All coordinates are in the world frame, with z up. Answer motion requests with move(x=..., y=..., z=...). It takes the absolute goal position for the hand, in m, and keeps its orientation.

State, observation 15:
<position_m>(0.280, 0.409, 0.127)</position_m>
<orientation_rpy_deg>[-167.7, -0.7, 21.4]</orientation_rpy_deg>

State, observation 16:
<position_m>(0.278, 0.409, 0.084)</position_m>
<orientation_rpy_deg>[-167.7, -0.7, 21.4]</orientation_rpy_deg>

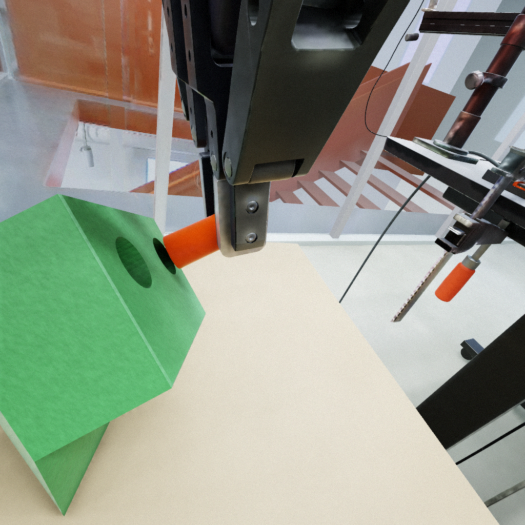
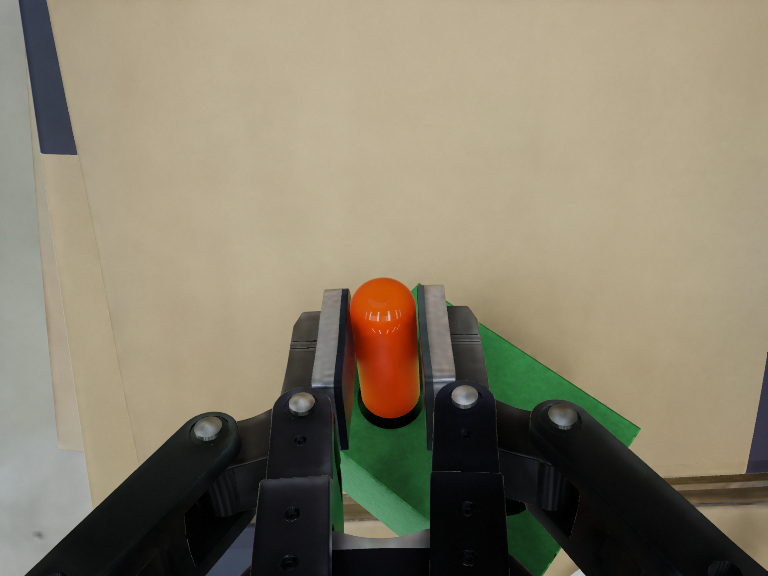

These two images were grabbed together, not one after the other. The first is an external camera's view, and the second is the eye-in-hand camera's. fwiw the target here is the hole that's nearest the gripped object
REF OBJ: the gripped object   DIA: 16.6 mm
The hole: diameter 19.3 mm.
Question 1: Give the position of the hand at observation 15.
(0.280, 0.409, 0.127)
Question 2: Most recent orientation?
[-167.7, -0.7, 21.4]
